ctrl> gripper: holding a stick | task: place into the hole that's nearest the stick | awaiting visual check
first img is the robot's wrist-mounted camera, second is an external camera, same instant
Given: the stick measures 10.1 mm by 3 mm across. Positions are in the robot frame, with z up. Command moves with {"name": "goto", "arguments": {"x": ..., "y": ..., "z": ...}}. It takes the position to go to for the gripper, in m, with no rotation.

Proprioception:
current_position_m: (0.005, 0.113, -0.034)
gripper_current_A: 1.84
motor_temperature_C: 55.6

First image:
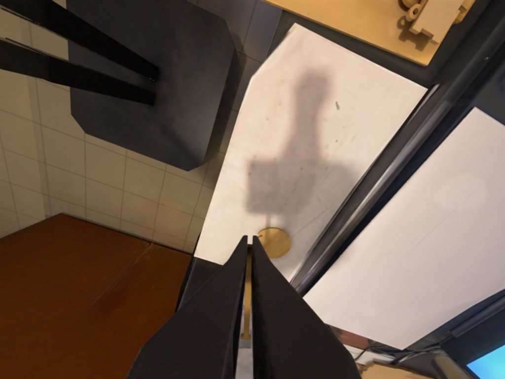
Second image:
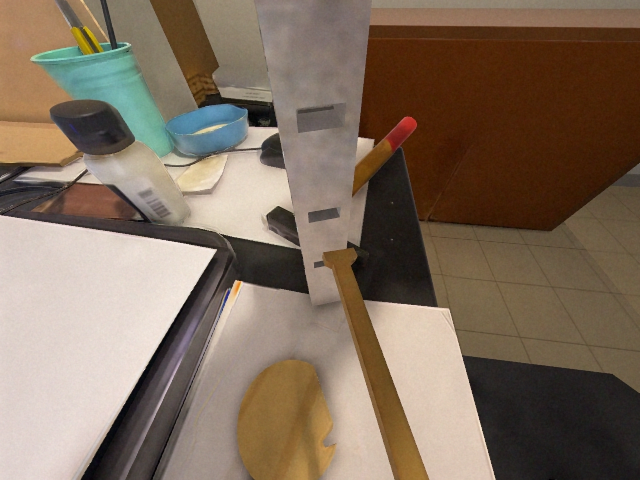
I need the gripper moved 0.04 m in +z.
{"name": "goto", "arguments": {"x": 0.005, "y": 0.113, "z": 0.006}}
